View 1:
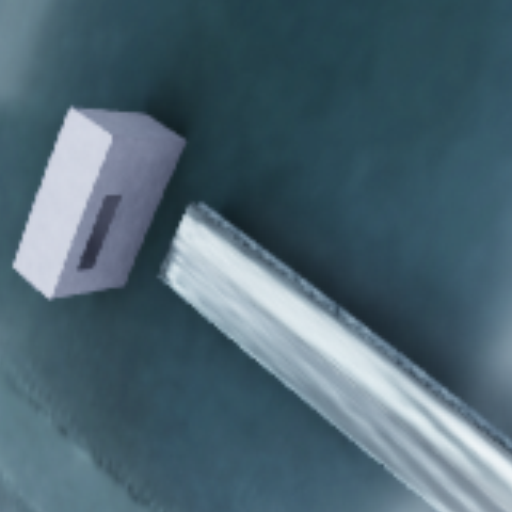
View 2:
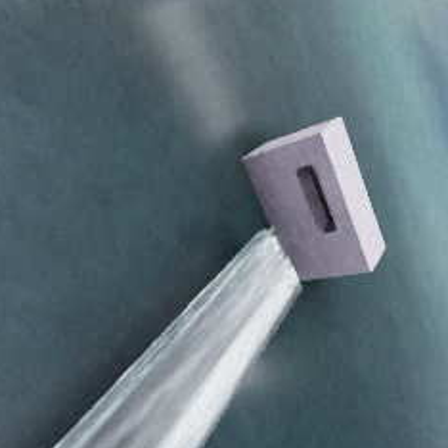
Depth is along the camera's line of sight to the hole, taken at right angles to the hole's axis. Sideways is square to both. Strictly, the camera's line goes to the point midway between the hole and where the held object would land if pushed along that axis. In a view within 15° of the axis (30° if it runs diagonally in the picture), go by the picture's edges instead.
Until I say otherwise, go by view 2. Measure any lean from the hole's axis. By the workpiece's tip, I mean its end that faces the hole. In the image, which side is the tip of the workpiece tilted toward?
Left
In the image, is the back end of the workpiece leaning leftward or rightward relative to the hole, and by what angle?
Rightward, 2°
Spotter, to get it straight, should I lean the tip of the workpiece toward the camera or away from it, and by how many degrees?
Toward the camera, 4°
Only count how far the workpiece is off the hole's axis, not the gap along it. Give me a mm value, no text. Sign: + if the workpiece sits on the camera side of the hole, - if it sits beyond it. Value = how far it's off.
-12.9
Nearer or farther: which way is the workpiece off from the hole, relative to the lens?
Farther
